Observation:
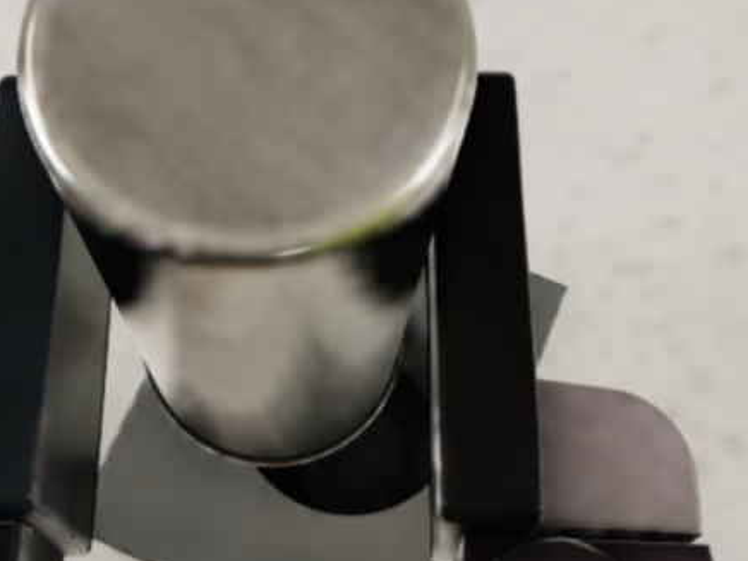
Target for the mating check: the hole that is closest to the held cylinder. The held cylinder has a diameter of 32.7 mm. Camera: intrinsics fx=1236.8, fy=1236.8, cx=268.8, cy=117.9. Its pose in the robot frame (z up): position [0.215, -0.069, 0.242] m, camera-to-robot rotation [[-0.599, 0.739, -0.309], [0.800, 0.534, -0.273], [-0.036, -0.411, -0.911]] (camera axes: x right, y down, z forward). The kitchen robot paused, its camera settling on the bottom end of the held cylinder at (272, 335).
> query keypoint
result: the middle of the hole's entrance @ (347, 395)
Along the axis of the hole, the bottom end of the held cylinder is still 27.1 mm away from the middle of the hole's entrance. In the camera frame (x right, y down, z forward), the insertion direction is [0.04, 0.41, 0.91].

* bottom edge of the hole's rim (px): (350, 515)
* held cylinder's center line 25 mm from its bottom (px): (267, 278)
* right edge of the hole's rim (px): (463, 394)
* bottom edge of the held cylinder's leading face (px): (272, 467)
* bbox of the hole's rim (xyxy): [233, 285, 463, 514]
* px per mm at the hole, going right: 6.9
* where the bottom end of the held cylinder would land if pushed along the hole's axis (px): (278, 381)
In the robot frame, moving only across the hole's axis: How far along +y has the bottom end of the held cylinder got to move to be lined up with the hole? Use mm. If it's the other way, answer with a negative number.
+9.4
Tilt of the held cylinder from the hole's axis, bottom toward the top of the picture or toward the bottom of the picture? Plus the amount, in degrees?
0 degrees
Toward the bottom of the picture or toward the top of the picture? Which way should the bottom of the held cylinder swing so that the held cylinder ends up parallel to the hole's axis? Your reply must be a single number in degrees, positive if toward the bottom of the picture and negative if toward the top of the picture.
0
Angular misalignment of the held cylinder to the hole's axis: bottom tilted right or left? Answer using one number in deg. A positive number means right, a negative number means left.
-1
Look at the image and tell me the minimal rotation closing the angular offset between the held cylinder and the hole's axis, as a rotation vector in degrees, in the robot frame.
[1, 0, 0]
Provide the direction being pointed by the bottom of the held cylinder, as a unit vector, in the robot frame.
[0.00, -0.01, -1.00]
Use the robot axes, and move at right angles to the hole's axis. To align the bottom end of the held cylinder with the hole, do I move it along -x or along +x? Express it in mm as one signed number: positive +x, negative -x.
-4.3
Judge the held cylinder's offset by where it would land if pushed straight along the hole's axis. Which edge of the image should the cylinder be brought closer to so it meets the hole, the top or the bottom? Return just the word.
bottom
